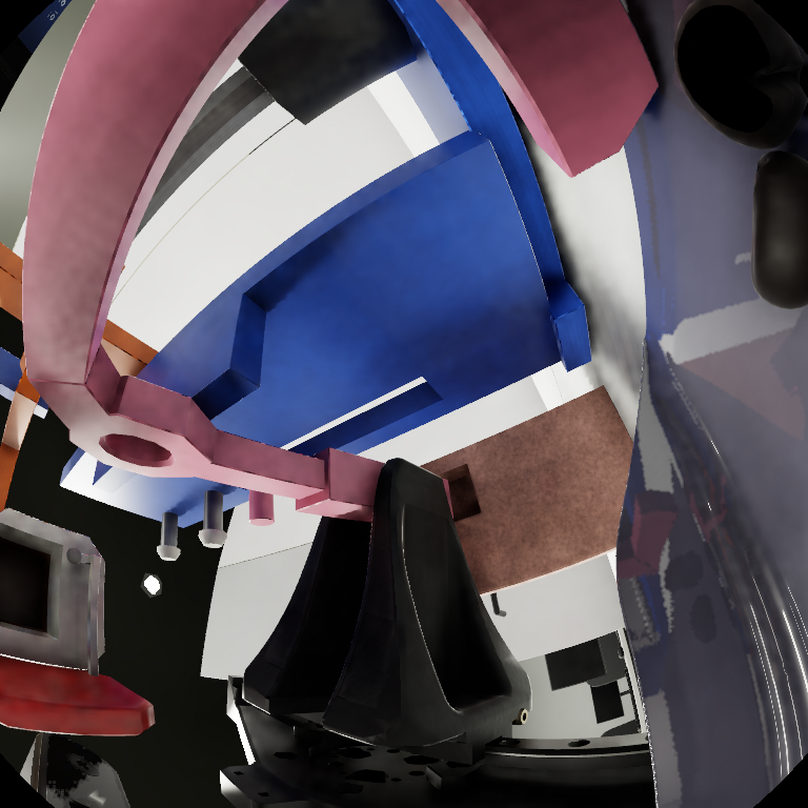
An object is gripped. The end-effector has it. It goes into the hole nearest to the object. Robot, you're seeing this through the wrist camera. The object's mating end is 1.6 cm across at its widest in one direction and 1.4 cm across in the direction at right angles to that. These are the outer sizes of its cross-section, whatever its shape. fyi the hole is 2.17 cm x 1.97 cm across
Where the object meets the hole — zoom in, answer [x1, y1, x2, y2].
[310, 410, 540, 640]
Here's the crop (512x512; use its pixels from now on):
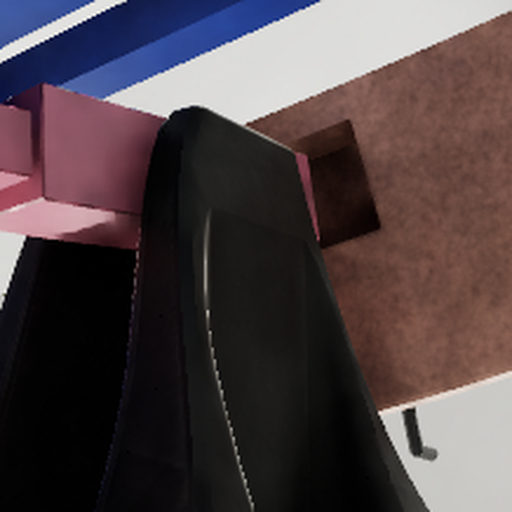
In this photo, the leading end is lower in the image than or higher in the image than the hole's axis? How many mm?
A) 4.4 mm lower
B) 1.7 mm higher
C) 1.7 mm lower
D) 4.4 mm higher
A
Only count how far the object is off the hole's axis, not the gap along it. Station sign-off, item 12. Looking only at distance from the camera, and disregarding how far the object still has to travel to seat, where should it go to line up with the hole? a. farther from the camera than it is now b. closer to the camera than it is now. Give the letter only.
b
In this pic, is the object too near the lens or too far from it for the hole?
Too far
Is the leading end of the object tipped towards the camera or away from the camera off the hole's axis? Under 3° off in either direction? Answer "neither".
Towards
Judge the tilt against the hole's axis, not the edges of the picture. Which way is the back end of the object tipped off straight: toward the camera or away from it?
The back end is tipped away from the camera.
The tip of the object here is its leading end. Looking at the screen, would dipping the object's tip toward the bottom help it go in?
Yes
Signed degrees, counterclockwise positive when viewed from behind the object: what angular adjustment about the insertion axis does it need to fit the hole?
+7
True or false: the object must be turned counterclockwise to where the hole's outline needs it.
True
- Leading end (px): x=273, y=209
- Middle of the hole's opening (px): x=305, y=194
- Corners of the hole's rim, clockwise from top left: x=236, y=162, x=350, y=118, x=381, y=228, x=260, y=270
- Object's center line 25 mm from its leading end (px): x=163, y=189
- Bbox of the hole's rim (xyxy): [236, 118, 381, 270]
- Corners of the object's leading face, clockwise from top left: x=231, y=180, x=308, y=154, x=320, y=240, x=240, y=261
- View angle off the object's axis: 38°
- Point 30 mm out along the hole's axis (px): x=220, y=149
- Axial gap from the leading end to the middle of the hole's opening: 4.8 mm
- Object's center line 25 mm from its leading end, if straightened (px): x=197, y=174
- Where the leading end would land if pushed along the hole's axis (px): x=285, y=214
